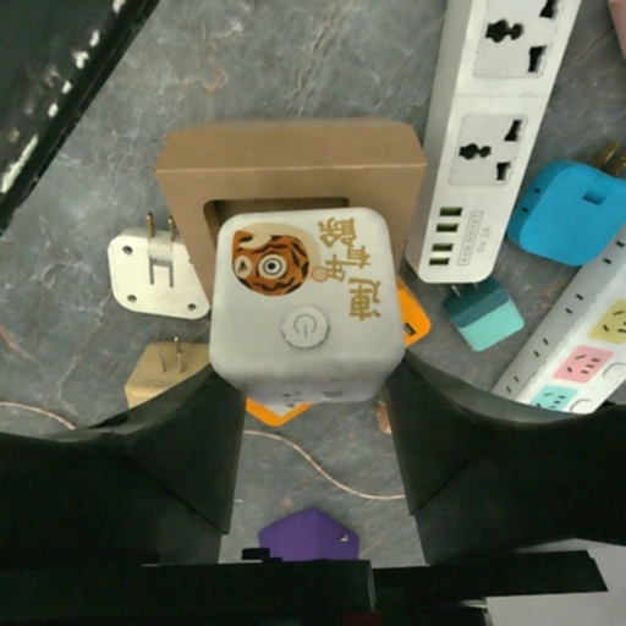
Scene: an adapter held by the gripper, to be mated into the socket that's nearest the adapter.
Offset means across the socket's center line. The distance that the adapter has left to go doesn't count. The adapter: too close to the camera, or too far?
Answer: Too close
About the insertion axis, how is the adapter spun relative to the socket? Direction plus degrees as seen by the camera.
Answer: CCW 2°
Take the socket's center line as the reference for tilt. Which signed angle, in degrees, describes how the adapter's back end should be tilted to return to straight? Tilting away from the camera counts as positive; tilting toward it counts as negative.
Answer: -13°
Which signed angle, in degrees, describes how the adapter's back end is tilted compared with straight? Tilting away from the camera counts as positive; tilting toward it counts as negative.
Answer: +13°
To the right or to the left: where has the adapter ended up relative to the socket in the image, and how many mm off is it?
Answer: To the right, 10 mm
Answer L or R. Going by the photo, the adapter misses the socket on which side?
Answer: R
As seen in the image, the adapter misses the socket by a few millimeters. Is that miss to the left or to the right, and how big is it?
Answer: To the right, 10 mm
